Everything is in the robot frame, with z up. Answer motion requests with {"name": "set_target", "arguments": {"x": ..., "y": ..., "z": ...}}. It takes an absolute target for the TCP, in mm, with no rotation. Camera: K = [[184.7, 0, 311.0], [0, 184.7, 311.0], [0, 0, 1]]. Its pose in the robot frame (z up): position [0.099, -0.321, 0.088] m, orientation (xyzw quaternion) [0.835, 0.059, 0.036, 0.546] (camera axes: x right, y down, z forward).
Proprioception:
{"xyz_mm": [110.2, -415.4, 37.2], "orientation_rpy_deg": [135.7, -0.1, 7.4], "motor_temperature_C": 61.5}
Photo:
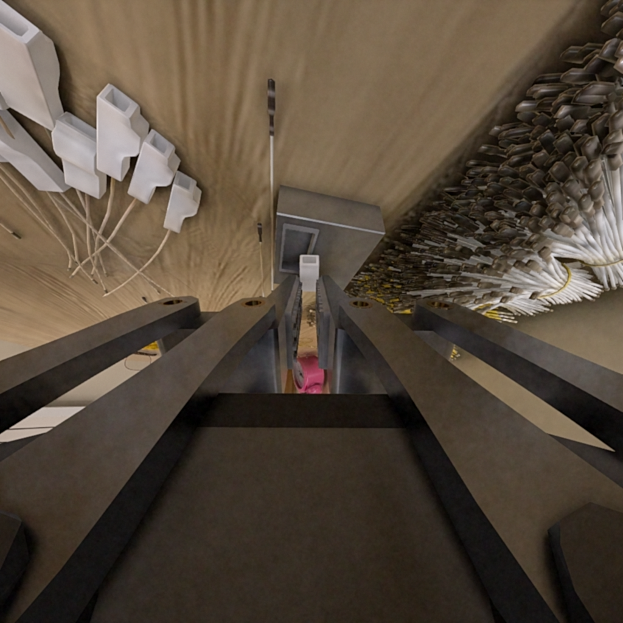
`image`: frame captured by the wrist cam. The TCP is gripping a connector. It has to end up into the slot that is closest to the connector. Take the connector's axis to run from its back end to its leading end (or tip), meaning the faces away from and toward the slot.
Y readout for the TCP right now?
-415.4 mm
